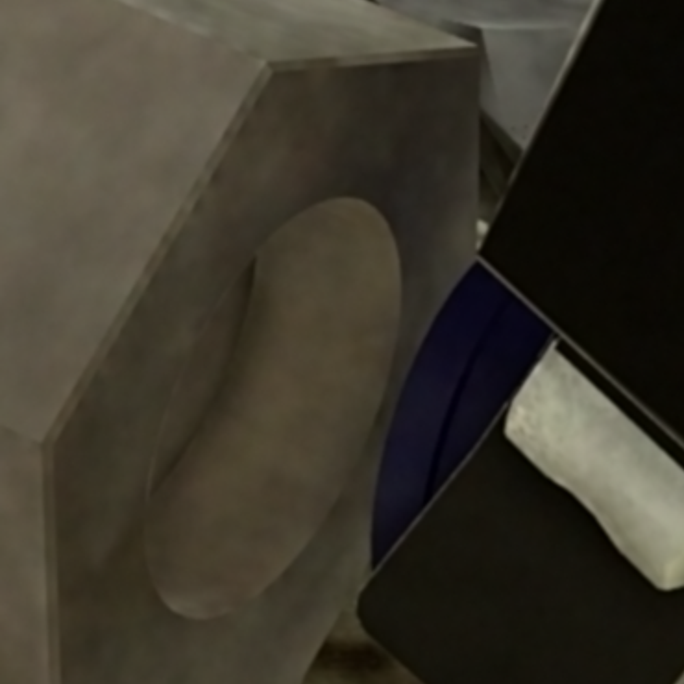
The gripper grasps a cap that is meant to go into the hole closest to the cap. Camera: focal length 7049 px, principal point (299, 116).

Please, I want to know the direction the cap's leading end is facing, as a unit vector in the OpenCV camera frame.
[-0.87, -0.27, 0.42]

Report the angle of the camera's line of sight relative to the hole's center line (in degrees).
64°

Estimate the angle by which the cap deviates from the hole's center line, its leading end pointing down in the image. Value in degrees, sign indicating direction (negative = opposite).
5

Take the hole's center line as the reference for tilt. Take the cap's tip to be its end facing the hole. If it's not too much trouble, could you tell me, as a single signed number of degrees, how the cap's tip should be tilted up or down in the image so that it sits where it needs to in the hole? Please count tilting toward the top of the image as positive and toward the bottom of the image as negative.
+5°

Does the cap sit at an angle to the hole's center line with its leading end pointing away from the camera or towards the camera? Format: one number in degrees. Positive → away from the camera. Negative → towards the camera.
-1

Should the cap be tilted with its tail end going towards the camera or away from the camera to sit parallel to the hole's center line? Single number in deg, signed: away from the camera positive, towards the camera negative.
-1

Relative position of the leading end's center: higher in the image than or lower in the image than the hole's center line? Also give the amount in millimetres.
Higher, 4.3 mm

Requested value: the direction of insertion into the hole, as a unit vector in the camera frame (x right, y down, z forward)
[-0.82, -0.35, 0.45]

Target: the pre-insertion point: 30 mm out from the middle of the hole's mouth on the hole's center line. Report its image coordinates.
(617, 560)

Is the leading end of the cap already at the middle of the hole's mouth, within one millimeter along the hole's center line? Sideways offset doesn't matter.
No

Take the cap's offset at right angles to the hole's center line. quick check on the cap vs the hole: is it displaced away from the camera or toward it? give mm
away from the camera, 6.1 mm

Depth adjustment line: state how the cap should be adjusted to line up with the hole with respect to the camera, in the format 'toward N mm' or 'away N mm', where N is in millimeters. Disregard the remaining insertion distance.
toward 6.1 mm

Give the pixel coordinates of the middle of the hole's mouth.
(275, 409)

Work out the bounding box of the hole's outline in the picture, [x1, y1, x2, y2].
[144, 197, 400, 619]

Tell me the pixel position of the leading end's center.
(475, 434)

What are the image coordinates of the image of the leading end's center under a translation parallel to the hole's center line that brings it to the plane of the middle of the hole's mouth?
(331, 371)

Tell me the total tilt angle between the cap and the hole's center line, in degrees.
5°
